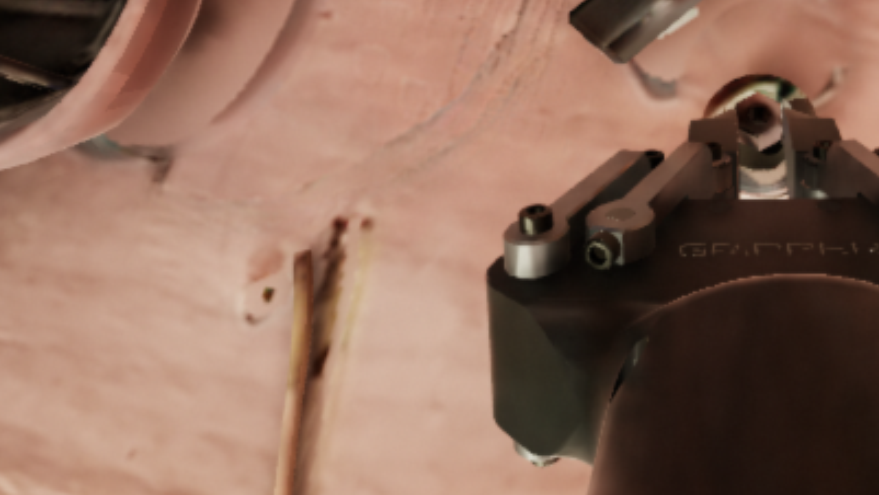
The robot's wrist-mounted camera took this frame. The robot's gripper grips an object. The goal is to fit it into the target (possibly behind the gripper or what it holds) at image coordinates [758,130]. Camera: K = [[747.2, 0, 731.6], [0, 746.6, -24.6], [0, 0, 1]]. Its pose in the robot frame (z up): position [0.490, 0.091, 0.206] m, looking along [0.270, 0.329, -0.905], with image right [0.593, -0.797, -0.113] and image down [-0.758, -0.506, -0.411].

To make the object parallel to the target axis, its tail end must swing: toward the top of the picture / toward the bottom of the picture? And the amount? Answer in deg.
Down, 15°
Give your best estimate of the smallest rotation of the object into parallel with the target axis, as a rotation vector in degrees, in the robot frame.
[4, -15, 0]
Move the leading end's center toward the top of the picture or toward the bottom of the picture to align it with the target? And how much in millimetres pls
0.0 mm
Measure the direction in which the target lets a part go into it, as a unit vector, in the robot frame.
[0.00, 0.00, -1.00]
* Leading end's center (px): [757, 129]
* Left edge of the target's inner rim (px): [718, 131]
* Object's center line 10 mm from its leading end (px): [758, 113]
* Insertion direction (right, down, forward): [0.11, 0.41, 0.90]
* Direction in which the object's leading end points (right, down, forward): [0.01, 0.63, 0.77]
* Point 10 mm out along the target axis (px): [756, 123]
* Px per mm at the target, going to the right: 3.2
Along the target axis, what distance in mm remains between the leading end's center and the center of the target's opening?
Unclear when looking along the axis: probably 0 to 9 mm. A look from the side would settle it.
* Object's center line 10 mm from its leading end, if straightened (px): [755, 121]
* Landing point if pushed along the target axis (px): [758, 130]
